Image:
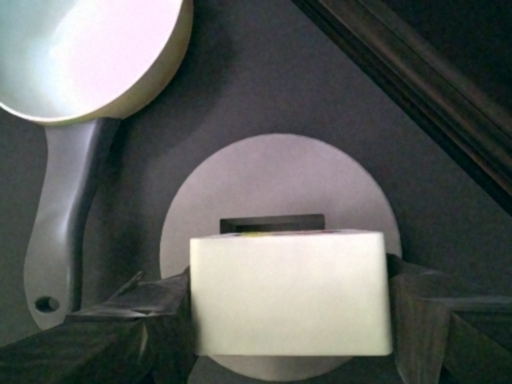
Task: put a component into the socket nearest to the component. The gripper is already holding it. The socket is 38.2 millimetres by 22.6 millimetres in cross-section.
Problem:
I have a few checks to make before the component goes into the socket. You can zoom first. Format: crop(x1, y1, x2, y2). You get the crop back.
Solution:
crop(180, 104, 460, 384)
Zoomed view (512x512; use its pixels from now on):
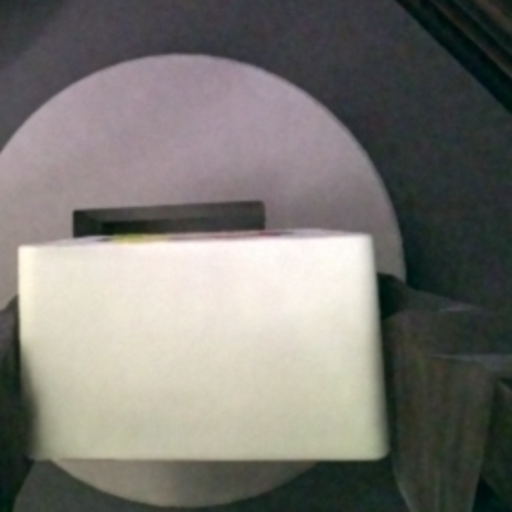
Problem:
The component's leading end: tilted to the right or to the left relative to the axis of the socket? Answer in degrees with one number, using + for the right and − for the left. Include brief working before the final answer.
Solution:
Leading end at (203,297)
30 mm back along its center line: (200,335)
If it were straight, that would be at (177,300)
The difference has a component of 21.6 px to the right
At about 8.93 px/mm, that's 21.6 / 8.93 = 2.4 mm
Its rear end leans asin(2.4 / 30) = 5° that way, so its leading end points to the left
So: -5
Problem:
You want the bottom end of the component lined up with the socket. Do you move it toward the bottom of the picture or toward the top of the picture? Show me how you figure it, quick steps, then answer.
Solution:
Leading end at (203,297), socket at (167,262)
Gap along the axis ≈ 17.8 mm
Pushed straight in, it lands at (212,296)
Its miss has a component of 33.8 px toward the bottom of the picture
Scale that way ≈ 5.34 px/mm
Offset = 33.8 / 5.34 = 6.3 mm
So: up
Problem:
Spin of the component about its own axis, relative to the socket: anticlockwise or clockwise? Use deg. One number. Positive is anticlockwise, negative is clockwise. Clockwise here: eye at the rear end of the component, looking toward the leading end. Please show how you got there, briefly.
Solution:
Across its leading end, its midline runs from (90,300) to (320,294)
Matched to the socket, that would run from (90,300) to (320,293)
So it's rolled about 0°
So: 0
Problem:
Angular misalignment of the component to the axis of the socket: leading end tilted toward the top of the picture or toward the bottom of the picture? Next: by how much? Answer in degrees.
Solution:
up, 7 deg
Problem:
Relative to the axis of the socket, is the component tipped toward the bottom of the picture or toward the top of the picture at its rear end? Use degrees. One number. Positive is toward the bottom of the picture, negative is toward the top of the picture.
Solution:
7
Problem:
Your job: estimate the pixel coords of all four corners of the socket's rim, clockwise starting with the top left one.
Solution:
(72,210), (264,199), (273,321), (72,324)
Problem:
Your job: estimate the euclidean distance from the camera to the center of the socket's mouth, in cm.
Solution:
11.8 cm
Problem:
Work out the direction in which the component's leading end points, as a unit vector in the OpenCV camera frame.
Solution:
[0.12, 0.09, 0.99]
